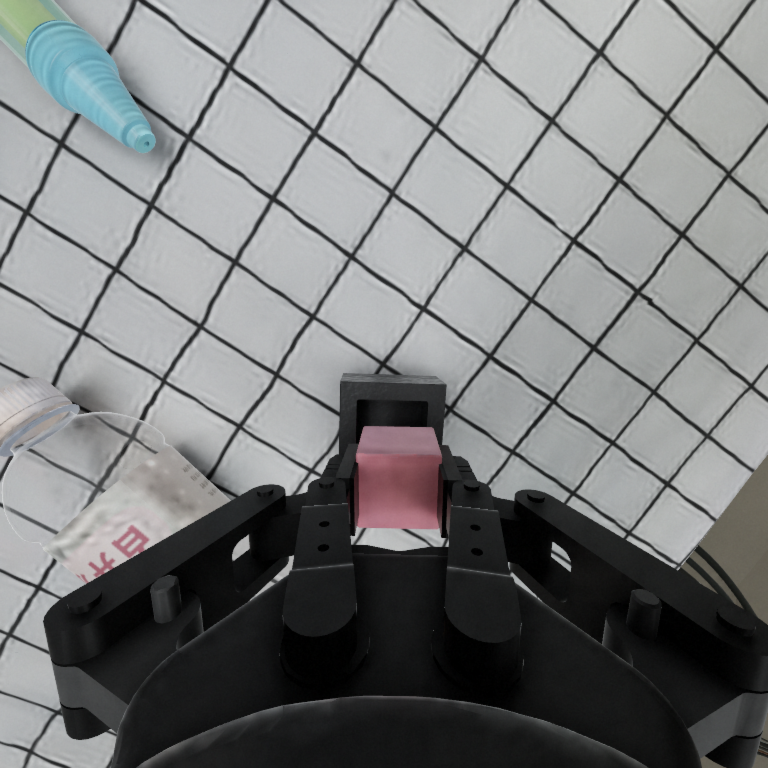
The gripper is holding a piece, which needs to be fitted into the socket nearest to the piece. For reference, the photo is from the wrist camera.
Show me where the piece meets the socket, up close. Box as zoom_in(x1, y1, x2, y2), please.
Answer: zoom_in(310, 360, 500, 550)
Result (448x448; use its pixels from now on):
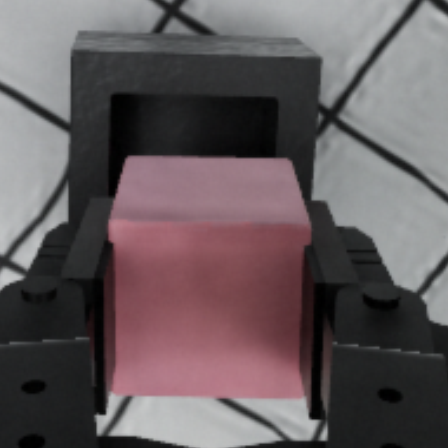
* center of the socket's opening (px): [191, 174]
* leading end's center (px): [207, 230]
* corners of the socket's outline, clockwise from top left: [110, 92], [279, 97], [269, 252], [105, 249]
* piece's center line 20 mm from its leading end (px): [207, 277]
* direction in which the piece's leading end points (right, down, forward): [0.03, -0.21, 0.98]
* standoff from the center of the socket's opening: 12.3 mm
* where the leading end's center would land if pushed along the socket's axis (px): [201, 209]
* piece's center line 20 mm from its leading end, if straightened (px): [217, 273]
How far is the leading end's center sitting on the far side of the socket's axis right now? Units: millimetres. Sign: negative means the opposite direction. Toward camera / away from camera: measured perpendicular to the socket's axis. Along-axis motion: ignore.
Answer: 8.2
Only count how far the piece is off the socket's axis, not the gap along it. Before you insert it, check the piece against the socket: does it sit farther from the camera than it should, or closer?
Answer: Farther
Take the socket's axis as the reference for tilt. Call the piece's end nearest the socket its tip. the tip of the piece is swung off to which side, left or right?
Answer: right
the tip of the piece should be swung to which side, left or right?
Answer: left
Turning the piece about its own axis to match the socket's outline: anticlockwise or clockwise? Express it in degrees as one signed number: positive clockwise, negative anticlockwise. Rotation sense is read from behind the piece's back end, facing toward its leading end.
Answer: 2
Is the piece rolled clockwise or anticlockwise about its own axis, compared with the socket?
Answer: anticlockwise
